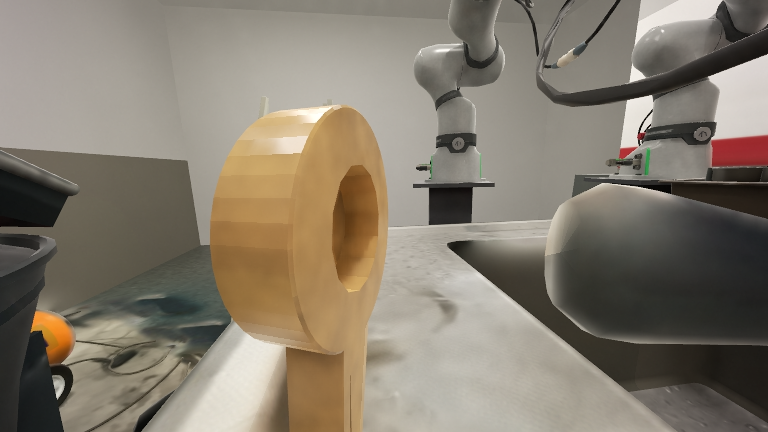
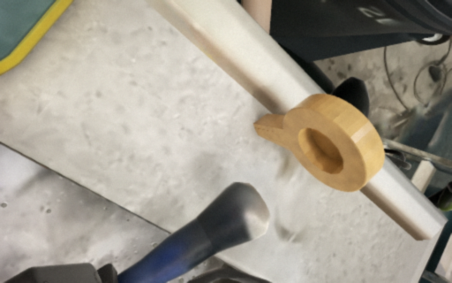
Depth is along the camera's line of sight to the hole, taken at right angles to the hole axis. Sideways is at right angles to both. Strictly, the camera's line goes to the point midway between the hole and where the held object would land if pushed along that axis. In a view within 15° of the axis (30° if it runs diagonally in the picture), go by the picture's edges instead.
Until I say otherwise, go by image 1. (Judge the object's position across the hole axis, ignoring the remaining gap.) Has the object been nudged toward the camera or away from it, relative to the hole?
Away from it
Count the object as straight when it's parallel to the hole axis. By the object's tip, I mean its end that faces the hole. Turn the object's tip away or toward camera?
toward
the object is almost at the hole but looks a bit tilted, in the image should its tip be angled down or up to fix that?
its tip should be angled down.
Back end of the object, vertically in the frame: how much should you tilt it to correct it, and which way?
6°, up
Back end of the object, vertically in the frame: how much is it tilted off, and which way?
6°, down
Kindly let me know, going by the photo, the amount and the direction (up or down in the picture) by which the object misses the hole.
Down, 4.6 mm
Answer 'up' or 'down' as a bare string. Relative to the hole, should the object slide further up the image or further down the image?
up
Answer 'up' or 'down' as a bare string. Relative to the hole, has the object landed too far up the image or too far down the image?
down
